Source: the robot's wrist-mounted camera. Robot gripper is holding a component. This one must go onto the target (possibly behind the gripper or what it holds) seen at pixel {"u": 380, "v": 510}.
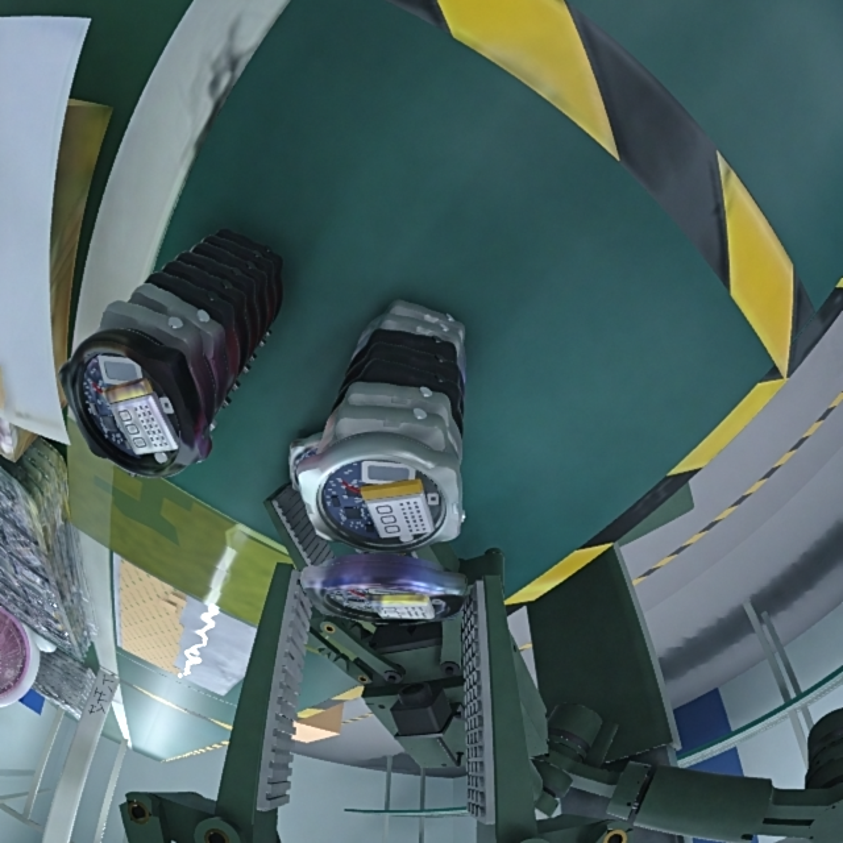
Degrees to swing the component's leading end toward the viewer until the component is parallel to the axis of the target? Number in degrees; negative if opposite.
-15

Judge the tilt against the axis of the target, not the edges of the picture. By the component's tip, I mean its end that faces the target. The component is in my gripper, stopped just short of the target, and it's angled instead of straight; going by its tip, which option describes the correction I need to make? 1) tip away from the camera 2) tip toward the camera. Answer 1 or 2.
1

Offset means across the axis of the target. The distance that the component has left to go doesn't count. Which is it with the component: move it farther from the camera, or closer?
Move it closer to the camera, 19 mm.

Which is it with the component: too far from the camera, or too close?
Too far from the camera, 19 mm.

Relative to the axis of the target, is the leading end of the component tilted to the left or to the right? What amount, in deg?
2° left

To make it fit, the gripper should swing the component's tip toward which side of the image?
Right

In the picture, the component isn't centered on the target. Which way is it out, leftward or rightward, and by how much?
Rightward, 4 mm

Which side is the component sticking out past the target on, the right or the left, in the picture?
right

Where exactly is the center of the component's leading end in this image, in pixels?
(386, 579)

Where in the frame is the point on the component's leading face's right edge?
(456, 583)

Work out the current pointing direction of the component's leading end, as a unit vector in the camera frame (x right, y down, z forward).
[0.02, -0.75, 0.67]

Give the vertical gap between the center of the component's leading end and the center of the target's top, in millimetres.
10

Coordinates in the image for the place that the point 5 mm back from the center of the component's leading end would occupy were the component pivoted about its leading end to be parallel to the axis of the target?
(385, 593)

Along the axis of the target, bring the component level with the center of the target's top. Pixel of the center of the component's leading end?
(389, 553)

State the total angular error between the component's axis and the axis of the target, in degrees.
15
